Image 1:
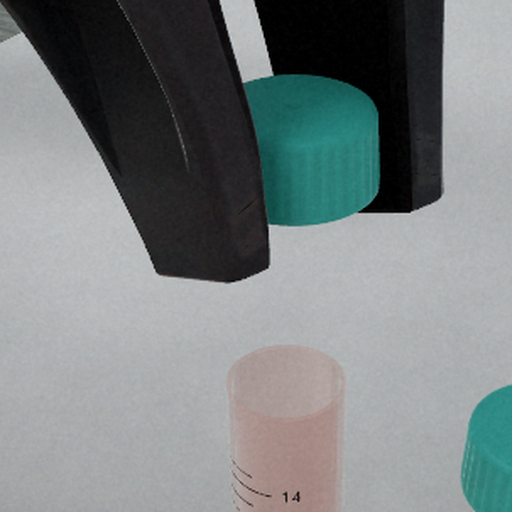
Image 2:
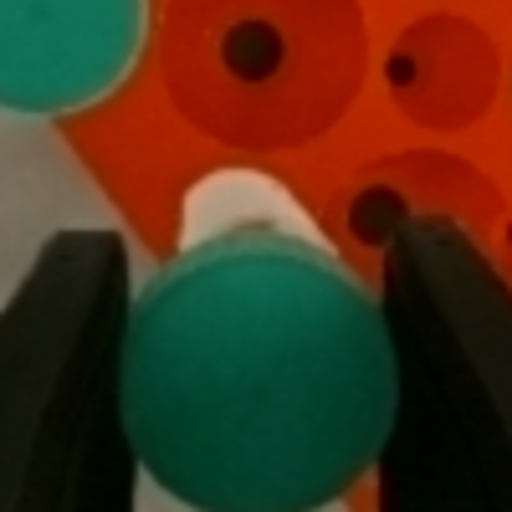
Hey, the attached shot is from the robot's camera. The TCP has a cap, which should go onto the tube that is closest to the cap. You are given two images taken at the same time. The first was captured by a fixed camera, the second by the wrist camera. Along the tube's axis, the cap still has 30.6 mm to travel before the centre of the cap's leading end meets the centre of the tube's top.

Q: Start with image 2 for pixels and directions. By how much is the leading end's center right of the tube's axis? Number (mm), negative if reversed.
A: -2
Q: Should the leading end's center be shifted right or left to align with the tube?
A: Right
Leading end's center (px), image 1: (294, 183)
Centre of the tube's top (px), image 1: (286, 380)
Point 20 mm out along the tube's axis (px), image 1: (285, 260)
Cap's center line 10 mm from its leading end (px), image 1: (294, 111)
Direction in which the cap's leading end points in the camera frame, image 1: [0.01, 0.83, 0.56]
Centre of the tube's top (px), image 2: (263, 296)
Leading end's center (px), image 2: (255, 363)
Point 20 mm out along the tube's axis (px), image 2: (271, 333)
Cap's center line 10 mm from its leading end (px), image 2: (258, 391)
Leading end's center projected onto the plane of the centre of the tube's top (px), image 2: (246, 301)
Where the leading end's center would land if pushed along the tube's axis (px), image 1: (294, 375)
